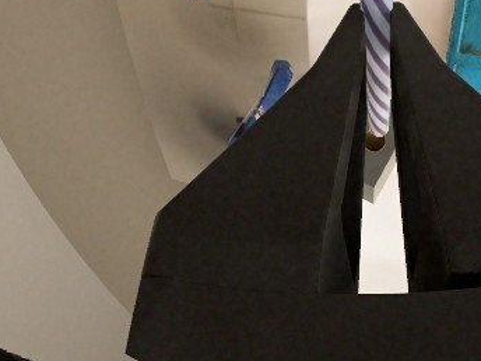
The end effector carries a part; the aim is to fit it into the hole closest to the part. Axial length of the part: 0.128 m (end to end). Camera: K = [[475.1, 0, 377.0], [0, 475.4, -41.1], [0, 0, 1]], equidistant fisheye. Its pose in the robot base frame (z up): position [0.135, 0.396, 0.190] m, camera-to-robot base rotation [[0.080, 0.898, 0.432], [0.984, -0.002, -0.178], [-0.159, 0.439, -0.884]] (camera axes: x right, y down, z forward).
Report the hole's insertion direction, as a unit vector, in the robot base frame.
[0.90, -0.15, -0.42]

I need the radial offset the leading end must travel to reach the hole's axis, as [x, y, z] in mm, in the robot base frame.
[-1.8, -2.0, -3.1]

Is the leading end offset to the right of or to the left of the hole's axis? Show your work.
Leading end at (378, 127), hole at (374, 140)
Gap along the axis ≈ 29.9 mm
Pushed straight in, it lands at (377, 148)
Its miss has a component of 4.0 px to the right
Scale that way ≈ 2.3 px/mm
Offset = 4.0 / 2.3 = 1.7 mm
=> right

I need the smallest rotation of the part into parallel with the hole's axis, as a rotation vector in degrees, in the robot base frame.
[0, 1, -1]

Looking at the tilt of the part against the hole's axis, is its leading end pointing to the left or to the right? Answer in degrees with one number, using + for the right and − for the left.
1

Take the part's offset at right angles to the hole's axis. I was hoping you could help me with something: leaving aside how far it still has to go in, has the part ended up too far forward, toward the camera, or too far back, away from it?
forward

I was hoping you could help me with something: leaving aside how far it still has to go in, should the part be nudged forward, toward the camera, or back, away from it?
back

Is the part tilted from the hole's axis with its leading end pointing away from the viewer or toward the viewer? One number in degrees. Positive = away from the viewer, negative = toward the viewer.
-1

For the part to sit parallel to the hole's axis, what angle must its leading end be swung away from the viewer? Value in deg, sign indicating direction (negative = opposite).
1
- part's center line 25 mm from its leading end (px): (378, 103)
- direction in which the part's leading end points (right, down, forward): [0.01, 0.64, 0.77]
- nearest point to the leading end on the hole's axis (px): (374, 118)
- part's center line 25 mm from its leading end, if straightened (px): (380, 104)
